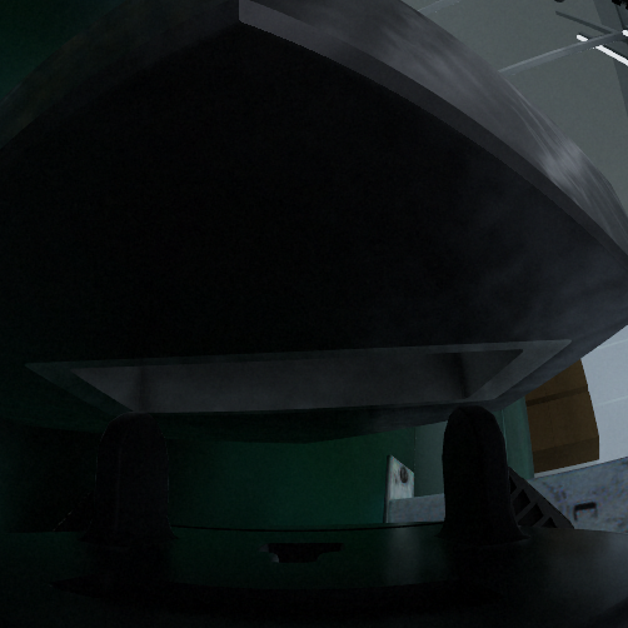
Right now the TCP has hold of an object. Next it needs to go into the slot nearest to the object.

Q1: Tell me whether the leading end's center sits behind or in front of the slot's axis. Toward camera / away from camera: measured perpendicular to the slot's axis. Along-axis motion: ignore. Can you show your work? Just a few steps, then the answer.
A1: Leading end at (298, 413), slot at (296, 389)
Gap along the axis ≈ 3.4 mm
Pushed straight in, it lands at (298, 394)
Its miss has a component of 5.6 px away from the viewer
Scale that way ≈ 1.66 px/mm
Offset = 5.6 / 1.66 = 3.4 mm
Final answer: Behind
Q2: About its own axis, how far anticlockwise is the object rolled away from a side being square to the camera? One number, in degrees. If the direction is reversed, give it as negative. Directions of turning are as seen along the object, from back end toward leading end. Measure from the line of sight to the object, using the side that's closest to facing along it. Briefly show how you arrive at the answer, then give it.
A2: Across its leading end, its midline runs from (129, 413) to (476, 406)
Square to the camera, that would run from (125, 410) to (472, 408)
So it's rolled about 4° anticlockwise
Final answer: 4
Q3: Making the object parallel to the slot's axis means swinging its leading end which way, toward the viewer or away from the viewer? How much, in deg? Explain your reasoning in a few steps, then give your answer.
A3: If it were straight, the object would be seen about 77° from end-on
It's seen about 77° from end-on
Its back end leans 77 - 77 = 0°
Final answer: 0 deg
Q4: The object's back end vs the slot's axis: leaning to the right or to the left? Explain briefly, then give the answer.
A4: Leading end at (298, 413)
20 mm back along its center line: (300, 531)
If it were straight, that would be at (303, 531)
The difference has a component of 3.4 px to the left
At about 6.17 px/mm, that's 3.4 / 6.17 = 0.6 mm
Its back end leans asin(0.6 / 20) = 2° that way, so its leading end points to the right
Final answer: Left
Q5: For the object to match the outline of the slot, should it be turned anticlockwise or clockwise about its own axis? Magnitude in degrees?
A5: Clockwise, 1 deg
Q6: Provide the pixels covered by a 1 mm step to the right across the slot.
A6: 6.0
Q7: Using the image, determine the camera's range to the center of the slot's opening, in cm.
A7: 6.8 cm
